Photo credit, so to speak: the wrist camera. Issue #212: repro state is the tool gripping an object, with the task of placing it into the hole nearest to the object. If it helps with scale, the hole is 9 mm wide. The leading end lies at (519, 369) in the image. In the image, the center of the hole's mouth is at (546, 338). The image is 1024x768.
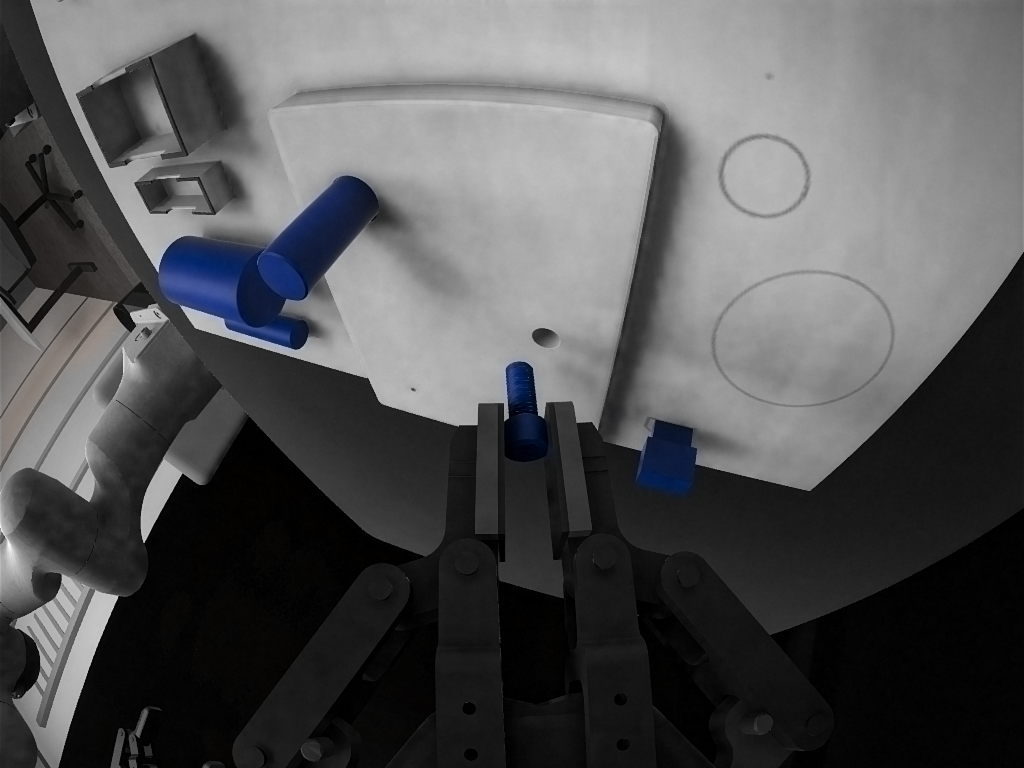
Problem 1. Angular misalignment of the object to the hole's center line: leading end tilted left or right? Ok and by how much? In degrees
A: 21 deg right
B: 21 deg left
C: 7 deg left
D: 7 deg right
B
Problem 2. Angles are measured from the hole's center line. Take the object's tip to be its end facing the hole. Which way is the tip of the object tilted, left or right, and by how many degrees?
Left, 21 degrees
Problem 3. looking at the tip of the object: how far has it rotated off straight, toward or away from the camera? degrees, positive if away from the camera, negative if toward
+7°
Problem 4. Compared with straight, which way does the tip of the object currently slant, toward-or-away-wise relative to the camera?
Away from the camera
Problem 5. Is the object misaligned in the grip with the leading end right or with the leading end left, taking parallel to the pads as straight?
Left
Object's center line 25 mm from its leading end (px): (525, 441)
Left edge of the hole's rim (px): (532, 333)
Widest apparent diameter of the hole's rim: 28 px
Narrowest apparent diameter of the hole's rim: 18 px
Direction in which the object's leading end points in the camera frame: [-0.06, -0.79, 0.61]
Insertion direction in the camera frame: [0.31, -0.78, 0.55]
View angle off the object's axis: 51 deg
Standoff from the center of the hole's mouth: 14 mm
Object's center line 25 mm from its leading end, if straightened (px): (491, 439)
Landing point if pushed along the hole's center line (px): (533, 335)
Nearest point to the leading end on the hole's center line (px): (533, 373)
